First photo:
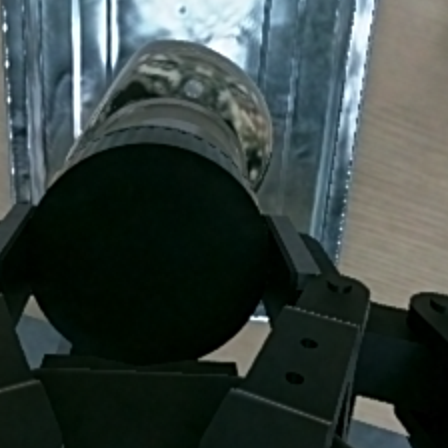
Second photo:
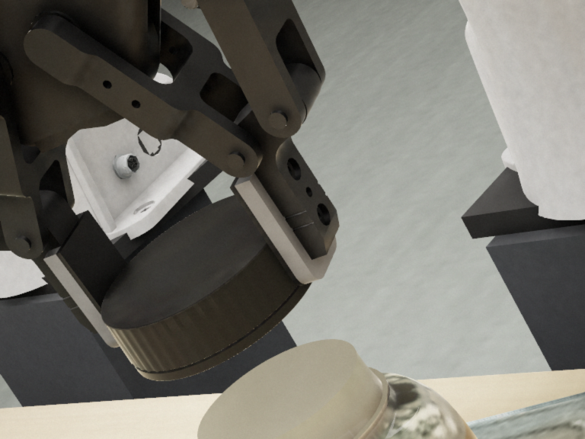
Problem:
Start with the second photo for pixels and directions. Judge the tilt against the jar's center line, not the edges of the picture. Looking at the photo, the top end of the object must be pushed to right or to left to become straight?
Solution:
right
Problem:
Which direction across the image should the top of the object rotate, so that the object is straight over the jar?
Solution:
Right
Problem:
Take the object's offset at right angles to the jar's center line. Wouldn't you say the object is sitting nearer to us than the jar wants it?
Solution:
Yes
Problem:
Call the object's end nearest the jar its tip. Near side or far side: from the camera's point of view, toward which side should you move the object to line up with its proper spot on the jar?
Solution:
Far side
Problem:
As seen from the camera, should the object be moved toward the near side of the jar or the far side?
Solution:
far
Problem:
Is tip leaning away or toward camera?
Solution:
away
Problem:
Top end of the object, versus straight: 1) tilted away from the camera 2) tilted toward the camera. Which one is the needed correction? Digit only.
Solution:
1
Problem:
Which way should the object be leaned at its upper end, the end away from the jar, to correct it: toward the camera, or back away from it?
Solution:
Back away from it
